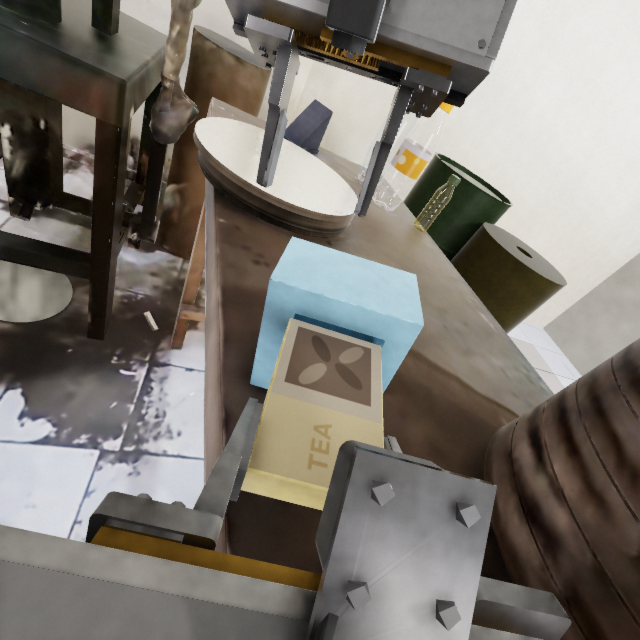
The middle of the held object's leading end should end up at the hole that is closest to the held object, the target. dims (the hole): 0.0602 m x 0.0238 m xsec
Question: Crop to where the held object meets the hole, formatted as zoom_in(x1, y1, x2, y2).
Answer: zoom_in(170, 230, 530, 590)
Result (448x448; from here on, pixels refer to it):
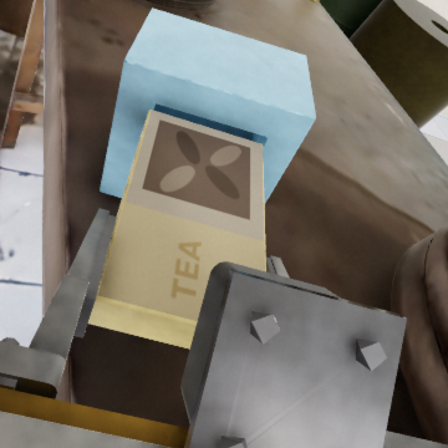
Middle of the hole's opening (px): (204, 137)
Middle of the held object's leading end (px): (200, 140)
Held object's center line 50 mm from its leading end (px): (188, 227)
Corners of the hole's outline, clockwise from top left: (152, 102), (269, 137), (252, 169), (143, 137)
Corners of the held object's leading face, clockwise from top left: (149, 107), (263, 143), (246, 170), (139, 137)
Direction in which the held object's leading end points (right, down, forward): [0.12, -0.65, 0.75]
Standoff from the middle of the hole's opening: 7.7 mm
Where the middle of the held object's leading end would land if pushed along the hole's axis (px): (202, 130)

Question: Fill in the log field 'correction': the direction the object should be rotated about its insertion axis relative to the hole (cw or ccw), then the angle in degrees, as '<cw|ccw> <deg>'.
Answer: ccw 3

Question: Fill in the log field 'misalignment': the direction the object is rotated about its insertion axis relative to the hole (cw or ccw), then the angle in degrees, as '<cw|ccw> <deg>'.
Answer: cw 3

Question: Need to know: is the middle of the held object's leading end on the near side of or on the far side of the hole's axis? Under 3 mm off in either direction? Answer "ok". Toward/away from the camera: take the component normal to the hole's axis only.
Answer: Near side

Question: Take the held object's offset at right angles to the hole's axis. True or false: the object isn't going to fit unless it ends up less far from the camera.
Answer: False

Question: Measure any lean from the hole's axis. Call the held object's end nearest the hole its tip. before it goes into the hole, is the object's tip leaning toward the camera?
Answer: yes

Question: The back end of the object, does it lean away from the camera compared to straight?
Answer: Yes

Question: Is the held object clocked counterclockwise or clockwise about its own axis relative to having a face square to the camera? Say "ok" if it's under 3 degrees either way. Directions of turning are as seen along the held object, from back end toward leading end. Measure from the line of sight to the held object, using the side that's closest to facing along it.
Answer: Clockwise

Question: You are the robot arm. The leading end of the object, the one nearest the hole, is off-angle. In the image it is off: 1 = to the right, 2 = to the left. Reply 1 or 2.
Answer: 2

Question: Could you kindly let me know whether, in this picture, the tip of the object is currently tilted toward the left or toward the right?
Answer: The tip is tilted toward the left.
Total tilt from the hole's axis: 4 degrees
